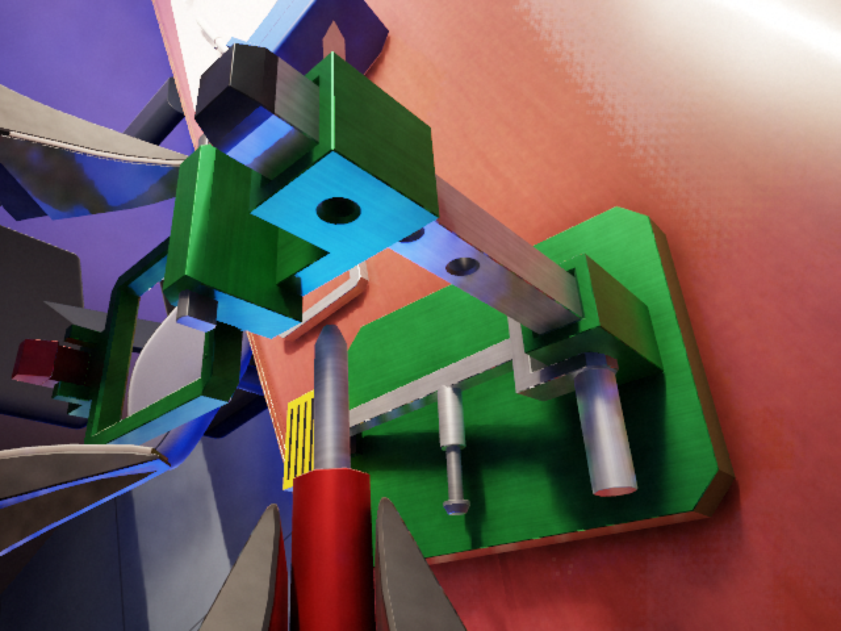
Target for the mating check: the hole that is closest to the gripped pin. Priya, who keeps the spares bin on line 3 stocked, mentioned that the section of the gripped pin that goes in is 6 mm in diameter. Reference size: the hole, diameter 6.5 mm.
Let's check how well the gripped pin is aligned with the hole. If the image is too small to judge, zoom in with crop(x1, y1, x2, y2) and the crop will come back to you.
crop(30, 130, 480, 580)
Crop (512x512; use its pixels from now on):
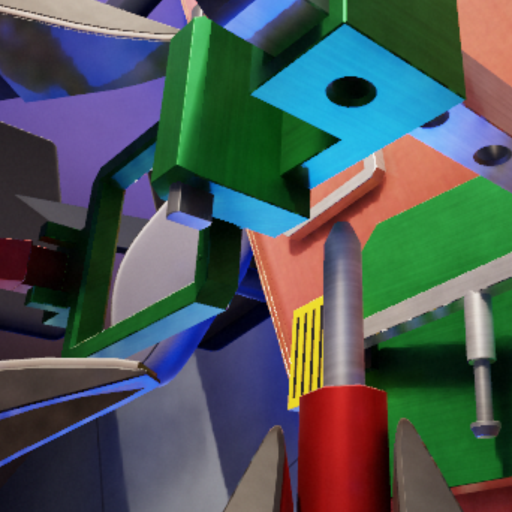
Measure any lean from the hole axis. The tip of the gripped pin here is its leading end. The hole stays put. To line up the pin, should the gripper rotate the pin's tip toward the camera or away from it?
Rotate the tip 4.6° toward the camera.
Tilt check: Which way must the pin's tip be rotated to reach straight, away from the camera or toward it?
The tip must be rotated 4.6° toward the camera.
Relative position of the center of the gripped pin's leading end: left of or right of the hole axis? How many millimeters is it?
left, 1.6 mm
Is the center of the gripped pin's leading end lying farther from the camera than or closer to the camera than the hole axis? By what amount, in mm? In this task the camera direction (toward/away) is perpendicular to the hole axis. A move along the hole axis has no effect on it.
farther, 7.7 mm
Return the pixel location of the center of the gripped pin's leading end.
(342, 224)
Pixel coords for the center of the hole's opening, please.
(351, 91)
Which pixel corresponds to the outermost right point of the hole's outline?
(372, 91)
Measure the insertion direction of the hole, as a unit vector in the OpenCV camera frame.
[-0.07, -0.88, 0.46]
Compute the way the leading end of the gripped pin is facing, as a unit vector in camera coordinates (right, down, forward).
[-0.08, -0.84, 0.53]
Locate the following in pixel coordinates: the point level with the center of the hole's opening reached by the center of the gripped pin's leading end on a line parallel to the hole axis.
(341, 117)
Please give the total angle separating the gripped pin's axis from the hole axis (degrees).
4.6°
